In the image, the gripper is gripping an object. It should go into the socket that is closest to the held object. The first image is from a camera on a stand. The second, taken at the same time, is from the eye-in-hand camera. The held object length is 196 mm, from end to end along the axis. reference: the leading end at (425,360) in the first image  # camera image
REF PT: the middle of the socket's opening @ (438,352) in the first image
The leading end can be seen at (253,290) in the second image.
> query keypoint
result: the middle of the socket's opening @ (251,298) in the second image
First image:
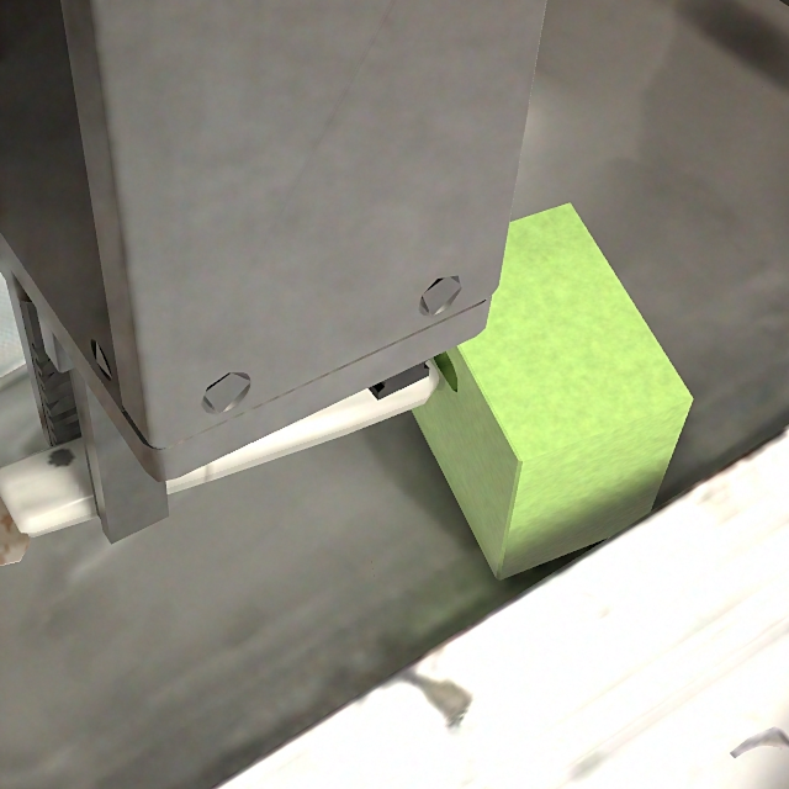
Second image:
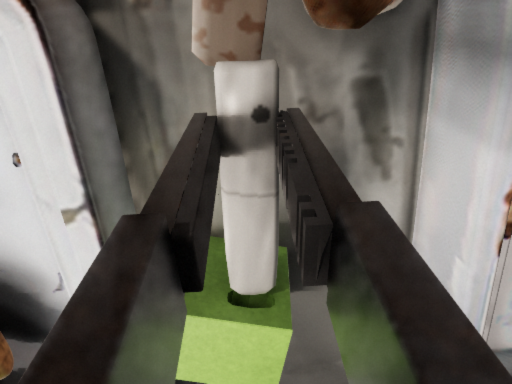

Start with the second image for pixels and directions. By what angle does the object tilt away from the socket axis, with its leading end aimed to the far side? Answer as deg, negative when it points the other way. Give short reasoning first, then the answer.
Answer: If it were straight, the object would be seen about 48° from end-on
It's seen about 34° from end-on
Its tail end leans 48 - 34 = 14° to the near side, so its leading end points to the far side
Answer: 14

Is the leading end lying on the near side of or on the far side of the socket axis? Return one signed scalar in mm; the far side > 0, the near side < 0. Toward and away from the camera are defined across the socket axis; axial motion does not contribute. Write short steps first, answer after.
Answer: The second image: leading end at (253,290), socket at (251,298)
The first image: leading end at (425,360), socket at (438,352)
Let g be the gap along the axis, d the offset away from the second image's camera, and s the offset to the right in the second image
s ≈ 0.1 mm
In the second image it looks 3.5 mm out along the axis: 0.73 g + 0.69 d = 3.5
In the first image it looks 3.4 mm out along the axis: 0.97 g + 0.23 d + 0.12 s = 3.4
Solving: g = 3.1 mm, d = 1.8 mm
Answer: 1.8

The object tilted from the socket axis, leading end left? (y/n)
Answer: No

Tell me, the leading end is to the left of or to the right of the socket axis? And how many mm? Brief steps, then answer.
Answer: Leading end at (253,290), socket at (251,298)
Gap along the axis ≈ 3.0 mm
Pushed straight in, it lands at (252,295)
Its miss has a component of 0.3 px right
Scale that way ≈ 2.29 px/mm
Offset = 0.3 / 2.29 = 0.1 mm
Answer: Right, 0.1 mm
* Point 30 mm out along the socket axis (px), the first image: (312,395)
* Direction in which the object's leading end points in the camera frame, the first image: [0.83, -0.29, 0.47]
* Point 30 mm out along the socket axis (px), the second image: (261,241)
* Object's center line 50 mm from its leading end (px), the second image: (251,203)
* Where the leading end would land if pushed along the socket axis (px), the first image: (437,356)

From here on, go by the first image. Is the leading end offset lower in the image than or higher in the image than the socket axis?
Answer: Lower

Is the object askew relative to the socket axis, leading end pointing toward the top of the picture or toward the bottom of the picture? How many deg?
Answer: 0°
